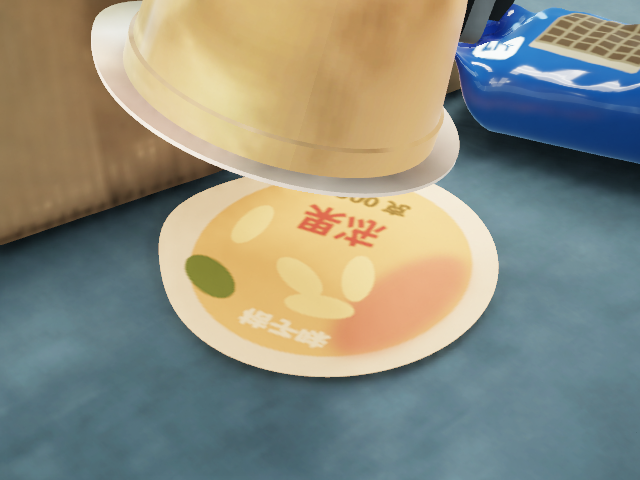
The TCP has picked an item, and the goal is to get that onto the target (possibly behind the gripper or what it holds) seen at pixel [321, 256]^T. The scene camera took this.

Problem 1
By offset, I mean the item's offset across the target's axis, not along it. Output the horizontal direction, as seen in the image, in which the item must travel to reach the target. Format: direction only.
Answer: right
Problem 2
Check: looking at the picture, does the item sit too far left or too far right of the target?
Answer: Too far left
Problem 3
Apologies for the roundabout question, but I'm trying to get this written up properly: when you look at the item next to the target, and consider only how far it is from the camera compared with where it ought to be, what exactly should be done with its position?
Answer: Move it farther from the camera
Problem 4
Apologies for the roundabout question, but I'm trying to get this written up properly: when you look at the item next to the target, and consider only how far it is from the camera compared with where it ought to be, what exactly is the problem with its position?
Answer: It's too close to the camera
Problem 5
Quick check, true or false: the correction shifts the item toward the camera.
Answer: False
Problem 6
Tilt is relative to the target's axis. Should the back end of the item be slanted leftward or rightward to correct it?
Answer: It should be slanted leftward.
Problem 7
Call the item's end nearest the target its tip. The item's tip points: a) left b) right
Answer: a
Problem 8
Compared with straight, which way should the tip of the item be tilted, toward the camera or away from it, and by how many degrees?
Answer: Away from the camera, 6°
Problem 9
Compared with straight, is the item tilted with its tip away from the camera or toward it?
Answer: It's tilted with its tip toward the camera.
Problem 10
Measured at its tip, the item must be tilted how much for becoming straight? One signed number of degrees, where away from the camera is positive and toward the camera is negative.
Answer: +6°
